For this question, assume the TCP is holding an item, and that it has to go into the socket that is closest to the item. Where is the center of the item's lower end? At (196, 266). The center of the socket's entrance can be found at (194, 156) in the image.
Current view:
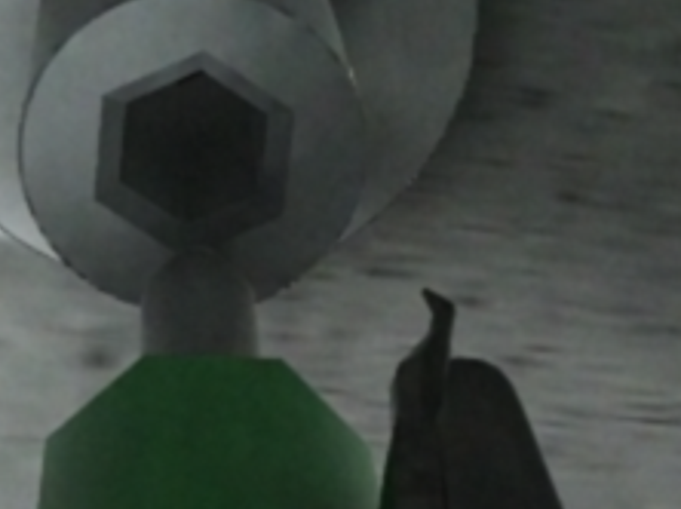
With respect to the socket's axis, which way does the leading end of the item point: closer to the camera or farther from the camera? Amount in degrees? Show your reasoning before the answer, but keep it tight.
Leading end at (196, 266)
30 mm back along its center line: (205, 482)
If it were straight, that would be at (210, 483)
The difference has a component of 2.1 px closer to the camera
At about 17.52 px/mm, that's 2.1 / 17.52 = 0.1 mm
Its tail end leans asin(0.1 / 30) = 0° that way
Answer: 0 degrees

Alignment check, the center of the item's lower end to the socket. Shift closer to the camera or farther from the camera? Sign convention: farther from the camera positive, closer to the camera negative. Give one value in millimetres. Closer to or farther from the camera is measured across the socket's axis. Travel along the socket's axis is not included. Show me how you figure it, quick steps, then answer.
Leading end at (196, 266), socket at (194, 156)
Gap along the axis ≈ 0.9 mm
Pushed straight in, it lands at (196, 261)
Its miss has a component of 104.8 px farther from the camera
Scale that way ≈ 14.83 px/mm
Offset = 104.8 / 14.83 = 7.1 mm
Answer: -7.1

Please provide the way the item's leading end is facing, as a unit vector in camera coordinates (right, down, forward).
[-0.08, -0.37, 0.93]

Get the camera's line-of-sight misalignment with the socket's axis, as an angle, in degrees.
19 degrees

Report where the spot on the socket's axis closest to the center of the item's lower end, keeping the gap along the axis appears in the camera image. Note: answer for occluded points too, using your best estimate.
(194, 161)
